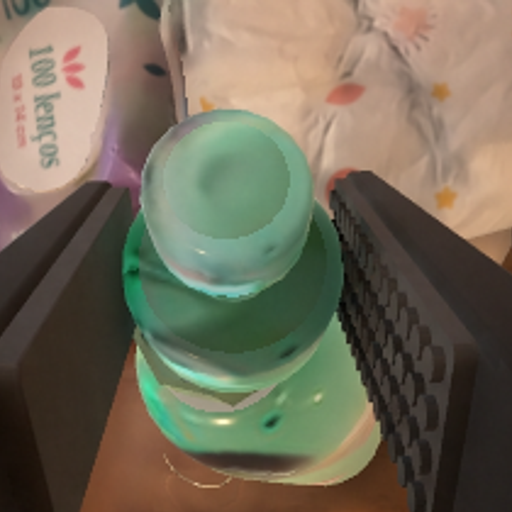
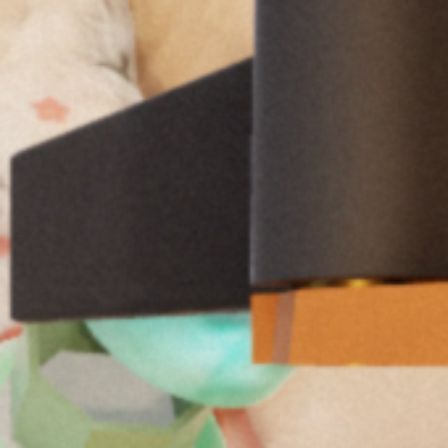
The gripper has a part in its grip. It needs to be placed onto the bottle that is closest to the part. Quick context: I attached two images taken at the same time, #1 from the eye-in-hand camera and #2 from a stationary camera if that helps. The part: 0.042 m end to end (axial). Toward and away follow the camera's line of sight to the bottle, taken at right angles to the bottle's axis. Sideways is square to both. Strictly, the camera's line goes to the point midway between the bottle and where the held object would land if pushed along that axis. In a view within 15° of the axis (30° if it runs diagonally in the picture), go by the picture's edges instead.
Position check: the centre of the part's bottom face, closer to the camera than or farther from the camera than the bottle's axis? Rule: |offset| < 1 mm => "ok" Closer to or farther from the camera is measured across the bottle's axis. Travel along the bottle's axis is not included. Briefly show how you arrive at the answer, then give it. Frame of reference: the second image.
The second image: leading end at x=177, y=311, bottle at x=121, y=353
The first image: leading end at x=235, y=298, bottle at x=202, y=320
Let g be the gap along the axis, d the offset away from the second image's camera, and s the offset to the right in the second image
s ≈ 4.7 mm
In the second image it looks 7.9 mm out along the axis: 0.67 g + 0.74 d - 0.02 s = 7.9
In the first image it looks -6.6 mm across the axis (down is positive): -1.0 d - 0.05 s = -6.6
Solving: g = 4.9 mm, d = 6.4 mm
Answer: Farther

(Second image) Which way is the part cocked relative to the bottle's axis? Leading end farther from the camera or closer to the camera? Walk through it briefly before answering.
Leading end at x=177, y=311
10 mm back along its center line: x=216, y=259
If it were straight, that would be at x=200, y=259
The difference has a component of 7.9 px farther from the camera
At about 5.25 px/mm, that's 7.9 / 5.25 = 1.5 mm
Its back end leans asin(1.5 / 10) = 9° that way, so its leading end points closer to the camera
Answer: Closer

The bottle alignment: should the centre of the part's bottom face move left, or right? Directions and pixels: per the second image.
Left
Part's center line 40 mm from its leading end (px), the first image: x=227, y=188
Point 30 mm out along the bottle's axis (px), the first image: x=133, y=263
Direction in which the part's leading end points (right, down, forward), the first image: [-0.01, 0.16, 0.99]
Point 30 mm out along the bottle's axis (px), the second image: x=188, y=186
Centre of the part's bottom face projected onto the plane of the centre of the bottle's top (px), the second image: x=167, y=334
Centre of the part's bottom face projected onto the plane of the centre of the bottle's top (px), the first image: x=242, y=306

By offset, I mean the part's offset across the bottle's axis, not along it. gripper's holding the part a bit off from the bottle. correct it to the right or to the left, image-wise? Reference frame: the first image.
to the left

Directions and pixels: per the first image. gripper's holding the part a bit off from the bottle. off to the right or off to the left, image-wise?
to the right
